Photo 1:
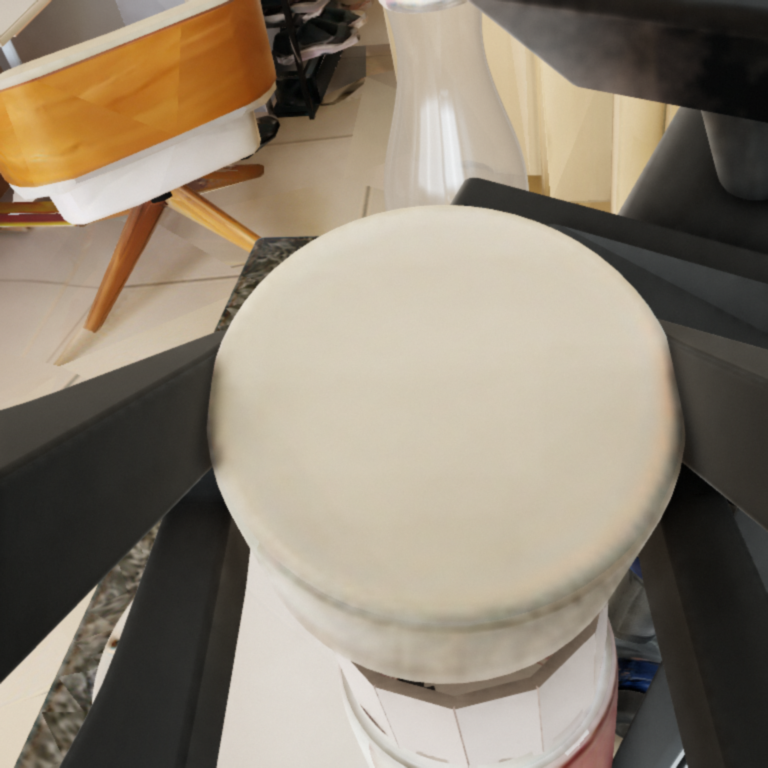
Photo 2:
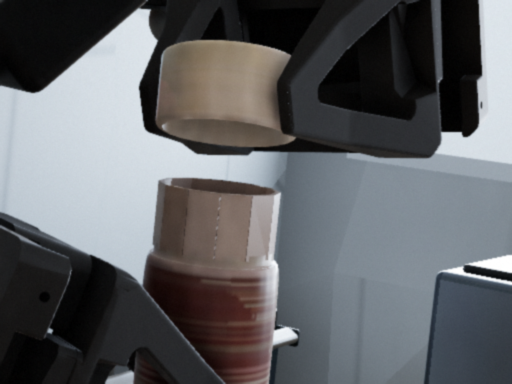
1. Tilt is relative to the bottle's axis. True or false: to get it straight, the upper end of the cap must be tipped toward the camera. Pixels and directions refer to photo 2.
True
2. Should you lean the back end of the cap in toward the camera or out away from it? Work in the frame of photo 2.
toward
